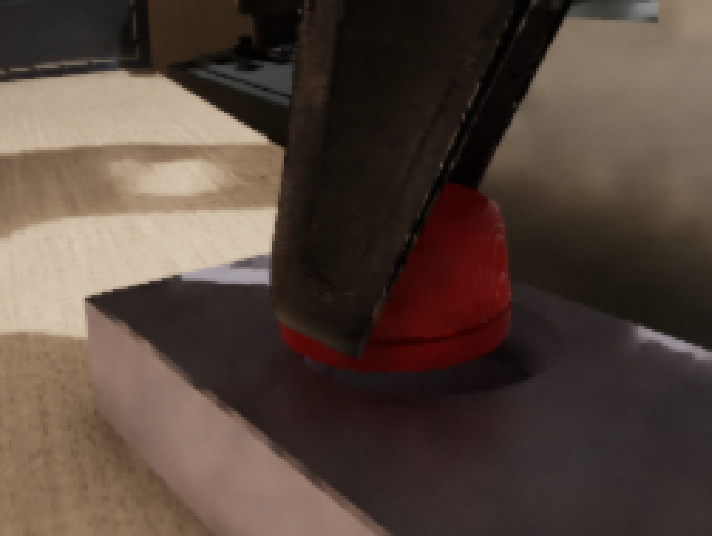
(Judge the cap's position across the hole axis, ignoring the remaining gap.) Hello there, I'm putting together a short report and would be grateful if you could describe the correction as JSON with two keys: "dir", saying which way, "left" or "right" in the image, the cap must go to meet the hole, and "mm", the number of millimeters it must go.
{"dir": "right", "mm": 4.5}

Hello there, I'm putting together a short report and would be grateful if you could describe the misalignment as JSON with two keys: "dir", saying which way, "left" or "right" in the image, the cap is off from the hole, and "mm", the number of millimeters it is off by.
{"dir": "left", "mm": 4.5}

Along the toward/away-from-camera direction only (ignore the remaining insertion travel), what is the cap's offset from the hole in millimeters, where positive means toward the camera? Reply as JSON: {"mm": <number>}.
{"mm": 4.0}

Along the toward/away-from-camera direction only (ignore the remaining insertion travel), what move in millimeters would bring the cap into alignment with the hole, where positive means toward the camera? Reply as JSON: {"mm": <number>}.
{"mm": -4.0}

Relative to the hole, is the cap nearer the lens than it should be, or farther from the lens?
Nearer
